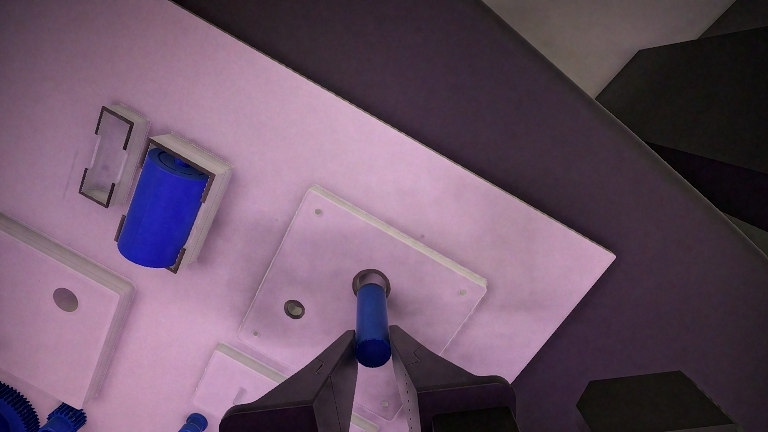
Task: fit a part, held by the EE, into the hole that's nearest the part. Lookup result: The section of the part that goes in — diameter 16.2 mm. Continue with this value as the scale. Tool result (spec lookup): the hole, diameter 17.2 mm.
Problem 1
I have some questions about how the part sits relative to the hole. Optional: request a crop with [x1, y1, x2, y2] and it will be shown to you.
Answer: [300, 240, 450, 390]
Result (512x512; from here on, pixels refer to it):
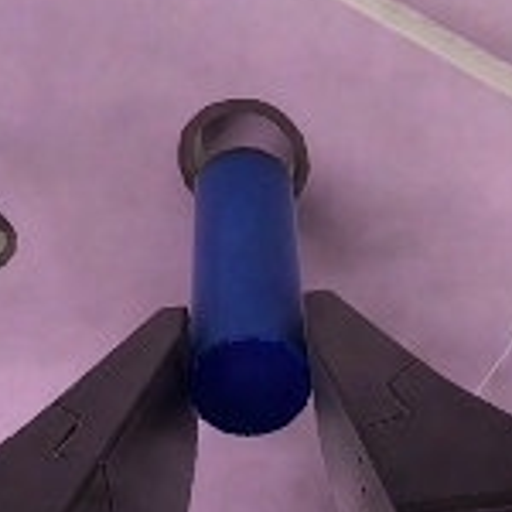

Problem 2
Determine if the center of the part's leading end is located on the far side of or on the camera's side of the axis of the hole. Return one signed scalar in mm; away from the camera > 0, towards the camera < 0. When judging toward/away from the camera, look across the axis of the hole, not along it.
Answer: 3

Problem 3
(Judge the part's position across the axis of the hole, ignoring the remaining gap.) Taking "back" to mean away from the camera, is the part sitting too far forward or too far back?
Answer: too far back

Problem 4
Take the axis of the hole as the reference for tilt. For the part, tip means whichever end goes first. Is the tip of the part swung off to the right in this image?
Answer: No.

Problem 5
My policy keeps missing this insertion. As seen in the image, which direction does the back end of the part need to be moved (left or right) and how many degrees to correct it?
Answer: Left, 11 degrees

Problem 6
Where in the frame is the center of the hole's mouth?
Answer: (243, 159)

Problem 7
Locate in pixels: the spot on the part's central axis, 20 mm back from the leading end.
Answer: (246, 258)

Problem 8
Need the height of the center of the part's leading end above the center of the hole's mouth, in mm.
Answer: 3
